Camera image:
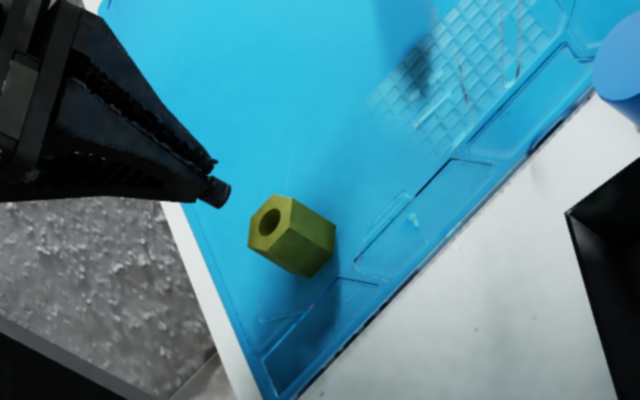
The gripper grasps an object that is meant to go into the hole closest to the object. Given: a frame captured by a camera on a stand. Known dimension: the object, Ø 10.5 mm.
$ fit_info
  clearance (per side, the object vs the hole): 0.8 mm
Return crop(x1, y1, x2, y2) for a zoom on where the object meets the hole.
crop(200, 180, 310, 290)
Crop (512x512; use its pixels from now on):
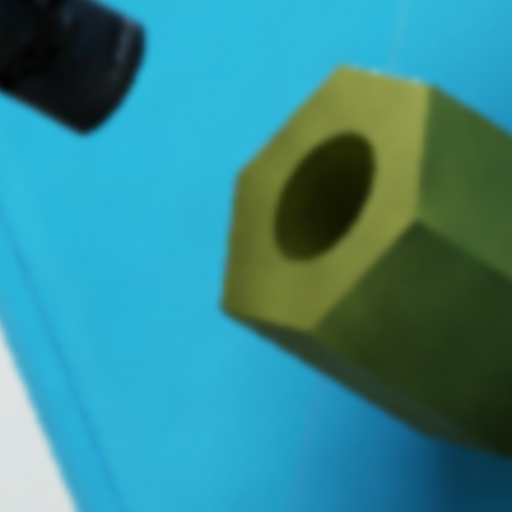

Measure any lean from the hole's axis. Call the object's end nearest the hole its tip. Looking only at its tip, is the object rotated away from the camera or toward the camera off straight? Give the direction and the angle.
Toward the camera, 10.1°

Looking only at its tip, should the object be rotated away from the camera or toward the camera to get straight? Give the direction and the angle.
Away from the camera, 10.1°

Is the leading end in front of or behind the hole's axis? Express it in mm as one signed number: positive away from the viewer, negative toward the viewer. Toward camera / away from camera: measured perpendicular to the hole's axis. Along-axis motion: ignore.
-5.4
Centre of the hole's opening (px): x=324, y=197
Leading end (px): x=109, y=78
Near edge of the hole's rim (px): x=358, y=218
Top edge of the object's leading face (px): x=140, y=21
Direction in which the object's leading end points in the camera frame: [0.80, 0.44, 0.42]

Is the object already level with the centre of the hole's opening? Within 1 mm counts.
No
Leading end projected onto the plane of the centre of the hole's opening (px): x=348, y=226
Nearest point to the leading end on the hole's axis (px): x=85, y=48
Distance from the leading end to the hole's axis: 5.5 mm
